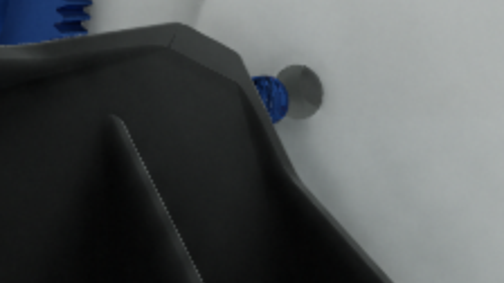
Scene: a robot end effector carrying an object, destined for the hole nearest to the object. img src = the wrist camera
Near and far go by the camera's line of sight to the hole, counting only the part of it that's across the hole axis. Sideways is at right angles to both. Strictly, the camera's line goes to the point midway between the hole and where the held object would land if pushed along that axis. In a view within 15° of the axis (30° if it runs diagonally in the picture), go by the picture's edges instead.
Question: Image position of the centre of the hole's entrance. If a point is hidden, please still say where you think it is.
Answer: [297, 92]
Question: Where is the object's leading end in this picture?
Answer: [267, 99]
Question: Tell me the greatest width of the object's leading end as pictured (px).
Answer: 50 px
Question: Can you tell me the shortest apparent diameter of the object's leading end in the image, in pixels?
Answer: 43 px
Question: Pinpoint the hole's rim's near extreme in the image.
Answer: [320, 83]
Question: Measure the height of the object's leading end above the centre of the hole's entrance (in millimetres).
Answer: 5.0 mm
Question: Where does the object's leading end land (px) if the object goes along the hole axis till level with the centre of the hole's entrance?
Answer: [278, 96]
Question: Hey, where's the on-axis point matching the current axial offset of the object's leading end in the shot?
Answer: [287, 95]
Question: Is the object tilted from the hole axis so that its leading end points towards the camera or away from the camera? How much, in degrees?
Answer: Unclear from this view: probably between 20.0° towards and 12.0° away. I'd look again from closer, or from another side.
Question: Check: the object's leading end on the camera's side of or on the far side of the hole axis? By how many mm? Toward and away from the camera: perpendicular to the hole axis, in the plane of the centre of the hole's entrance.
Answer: Far side, 3.6 mm
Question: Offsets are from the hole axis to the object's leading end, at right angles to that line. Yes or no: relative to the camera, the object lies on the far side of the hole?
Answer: Yes
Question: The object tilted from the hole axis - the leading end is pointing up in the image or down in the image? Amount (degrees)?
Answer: Hard to tell from this view: somewhere between 18.0° up and 14.0° down. I'd look again from closer, or from another side.
